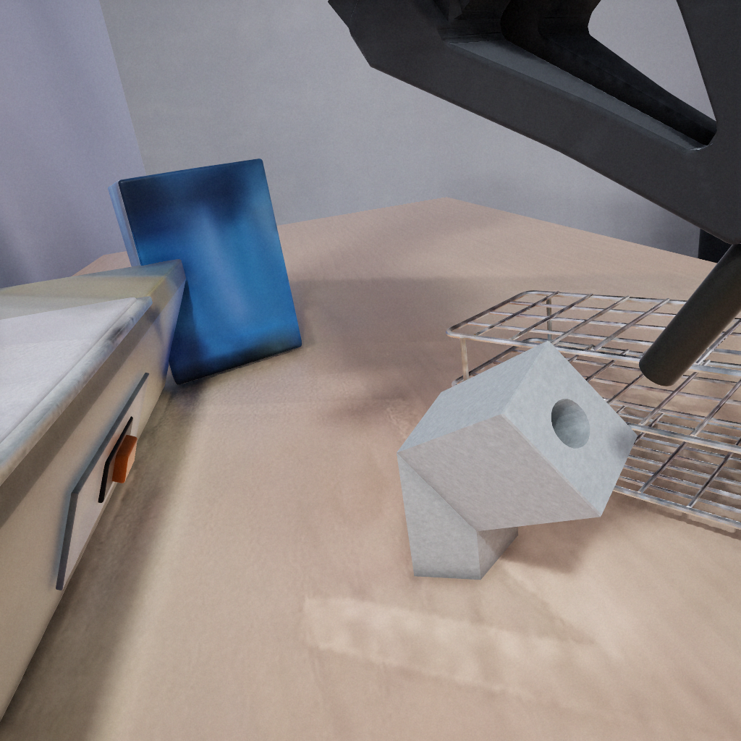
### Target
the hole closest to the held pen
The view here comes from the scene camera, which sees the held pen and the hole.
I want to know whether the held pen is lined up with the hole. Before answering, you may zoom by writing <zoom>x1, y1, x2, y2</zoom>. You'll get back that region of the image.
<zoom>411, 210, 741, 540</zoom>
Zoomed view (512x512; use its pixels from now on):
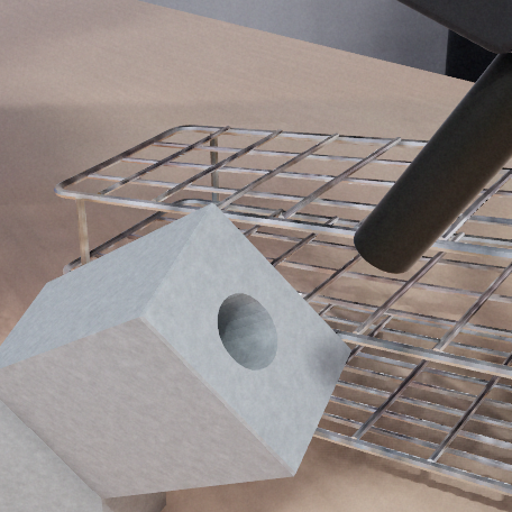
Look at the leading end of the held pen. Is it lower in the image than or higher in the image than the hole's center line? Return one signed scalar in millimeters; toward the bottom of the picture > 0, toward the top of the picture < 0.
-4.5
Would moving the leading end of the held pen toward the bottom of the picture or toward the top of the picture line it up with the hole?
Down
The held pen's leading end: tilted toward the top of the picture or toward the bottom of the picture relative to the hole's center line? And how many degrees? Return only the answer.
Down, 26.3°
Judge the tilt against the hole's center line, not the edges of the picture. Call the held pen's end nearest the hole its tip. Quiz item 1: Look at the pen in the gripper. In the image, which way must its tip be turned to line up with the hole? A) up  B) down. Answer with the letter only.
A
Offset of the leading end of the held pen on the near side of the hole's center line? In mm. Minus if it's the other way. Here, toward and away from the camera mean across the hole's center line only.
2.5
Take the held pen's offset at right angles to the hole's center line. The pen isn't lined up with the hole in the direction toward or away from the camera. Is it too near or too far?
Too near
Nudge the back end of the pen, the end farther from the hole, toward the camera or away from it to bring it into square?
Away from it
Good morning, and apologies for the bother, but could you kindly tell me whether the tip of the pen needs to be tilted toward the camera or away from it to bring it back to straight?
Toward
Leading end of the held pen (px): [380, 253]
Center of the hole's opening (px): [248, 331]
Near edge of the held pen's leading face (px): [360, 260]
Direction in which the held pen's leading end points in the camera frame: [-0.21, 0.67, 0.71]
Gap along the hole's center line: 27.1 mm
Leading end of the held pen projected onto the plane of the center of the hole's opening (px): [225, 306]
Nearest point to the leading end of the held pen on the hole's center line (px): [406, 283]
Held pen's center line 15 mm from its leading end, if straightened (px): [495, 213]
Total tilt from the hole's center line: 26.6°
